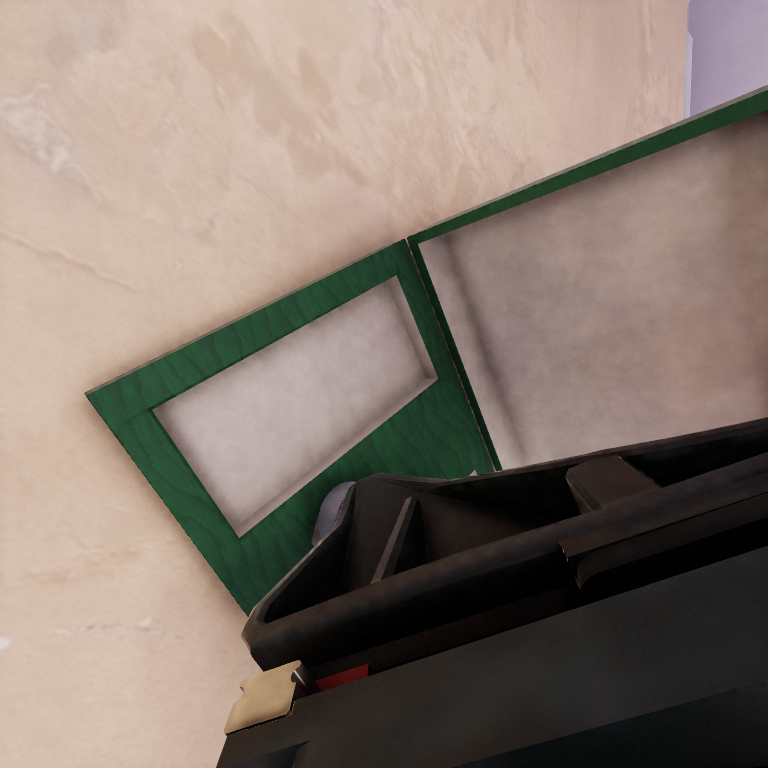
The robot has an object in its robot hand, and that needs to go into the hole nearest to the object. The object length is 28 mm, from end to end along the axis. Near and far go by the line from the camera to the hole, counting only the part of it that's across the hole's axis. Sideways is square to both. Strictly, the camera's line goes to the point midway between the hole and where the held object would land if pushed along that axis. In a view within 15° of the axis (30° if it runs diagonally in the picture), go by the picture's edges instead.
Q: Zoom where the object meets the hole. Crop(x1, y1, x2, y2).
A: crop(220, 410, 440, 630)
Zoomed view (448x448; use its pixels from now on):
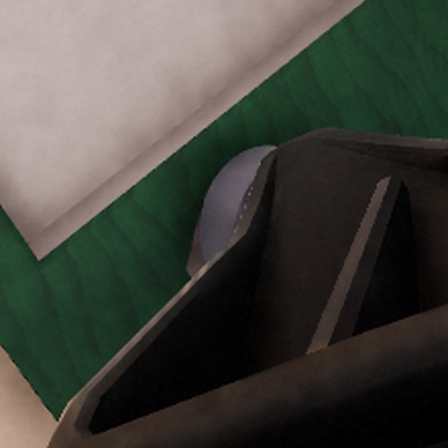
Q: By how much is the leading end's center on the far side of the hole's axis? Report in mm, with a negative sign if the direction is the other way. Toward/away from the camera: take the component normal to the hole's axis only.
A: -5.1
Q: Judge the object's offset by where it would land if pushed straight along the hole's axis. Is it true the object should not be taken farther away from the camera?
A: No
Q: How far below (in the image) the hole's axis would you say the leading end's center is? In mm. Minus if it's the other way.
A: -3.0
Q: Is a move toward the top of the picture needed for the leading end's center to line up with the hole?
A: no
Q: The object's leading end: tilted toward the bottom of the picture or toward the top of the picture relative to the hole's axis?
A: down
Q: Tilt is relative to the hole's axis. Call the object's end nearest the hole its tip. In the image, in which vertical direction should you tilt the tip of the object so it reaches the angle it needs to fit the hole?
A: Up
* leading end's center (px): (258, 217)
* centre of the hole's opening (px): (263, 240)
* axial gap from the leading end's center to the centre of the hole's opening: 2.2 mm
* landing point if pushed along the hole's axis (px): (252, 214)
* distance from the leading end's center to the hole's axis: 6.0 mm
